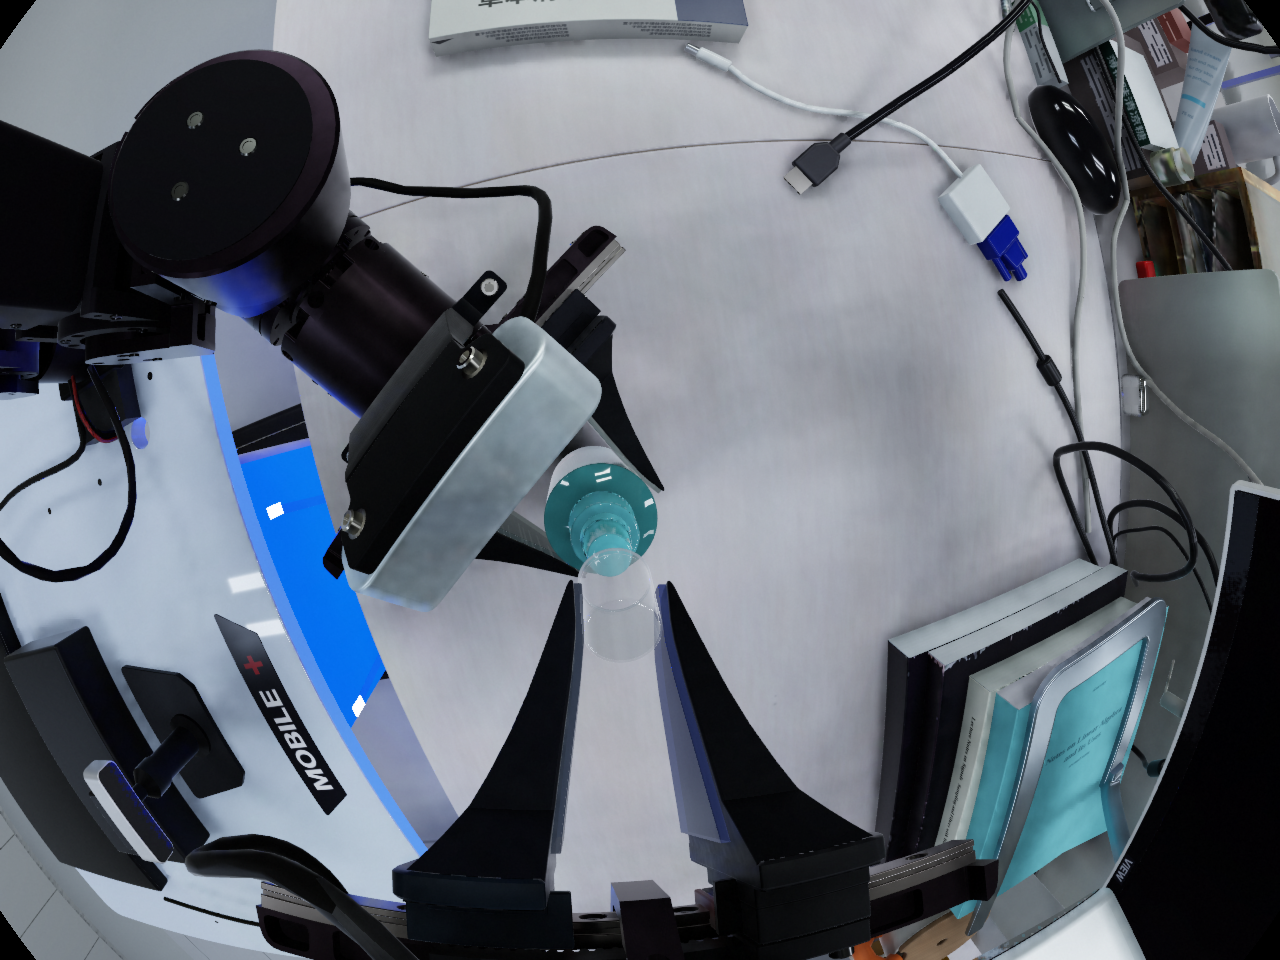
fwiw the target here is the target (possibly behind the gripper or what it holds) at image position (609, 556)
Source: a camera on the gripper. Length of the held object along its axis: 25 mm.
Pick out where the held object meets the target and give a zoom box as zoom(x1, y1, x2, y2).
zoom(530, 500, 700, 670)
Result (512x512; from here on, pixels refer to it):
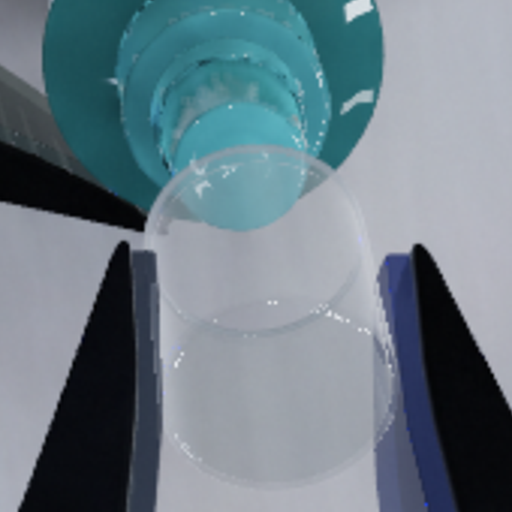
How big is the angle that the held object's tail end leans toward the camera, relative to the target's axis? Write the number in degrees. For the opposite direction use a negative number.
-9
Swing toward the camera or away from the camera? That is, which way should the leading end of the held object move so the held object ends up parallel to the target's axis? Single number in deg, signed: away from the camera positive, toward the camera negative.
9
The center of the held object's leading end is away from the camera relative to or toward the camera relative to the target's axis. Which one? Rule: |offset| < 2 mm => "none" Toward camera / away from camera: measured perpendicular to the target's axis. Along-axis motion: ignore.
none
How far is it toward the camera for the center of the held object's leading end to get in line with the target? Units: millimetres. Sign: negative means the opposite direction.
-0.4
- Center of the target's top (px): (240, 169)
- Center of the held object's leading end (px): (255, 243)
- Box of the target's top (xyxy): [172, 103, 308, 233]
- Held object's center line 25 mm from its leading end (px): (280, 400)
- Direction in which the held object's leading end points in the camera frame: [-0.12, -0.33, 0.94]
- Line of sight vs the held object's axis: 30°
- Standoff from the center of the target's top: 22.8 mm
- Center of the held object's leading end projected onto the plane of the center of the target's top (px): (239, 166)
